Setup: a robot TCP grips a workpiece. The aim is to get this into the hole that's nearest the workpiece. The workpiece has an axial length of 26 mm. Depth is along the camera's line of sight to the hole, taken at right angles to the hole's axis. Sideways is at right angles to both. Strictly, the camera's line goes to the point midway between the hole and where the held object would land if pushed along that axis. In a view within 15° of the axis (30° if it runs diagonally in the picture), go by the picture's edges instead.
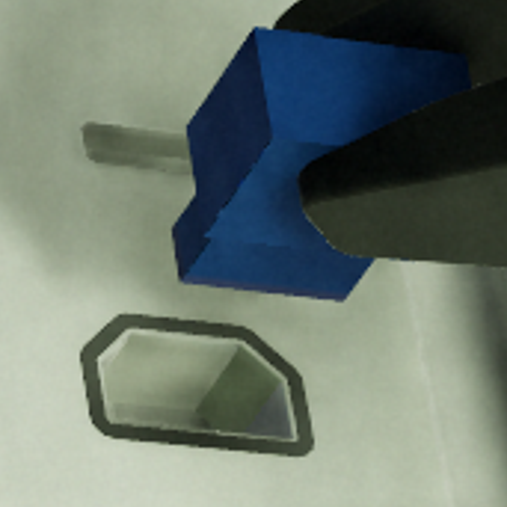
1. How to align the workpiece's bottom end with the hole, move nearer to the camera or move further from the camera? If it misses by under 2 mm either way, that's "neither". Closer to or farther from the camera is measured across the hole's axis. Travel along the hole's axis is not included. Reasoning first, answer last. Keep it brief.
Bottom at (256, 256), hole at (194, 382)
Gap along the axis ≈ 17.7 mm
Pushed straight in, it lands at (182, 361)
Its miss has a component of 10.2 px further from the camera
Scale that way ≈ 7.95 px/mm
Offset = 10.2 / 7.95 = 1.3 mm
Answer: neither
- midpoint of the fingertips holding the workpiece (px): (308, 156)
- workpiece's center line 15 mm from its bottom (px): (321, 165)
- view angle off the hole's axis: 42°
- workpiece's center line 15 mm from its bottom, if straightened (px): (321, 163)
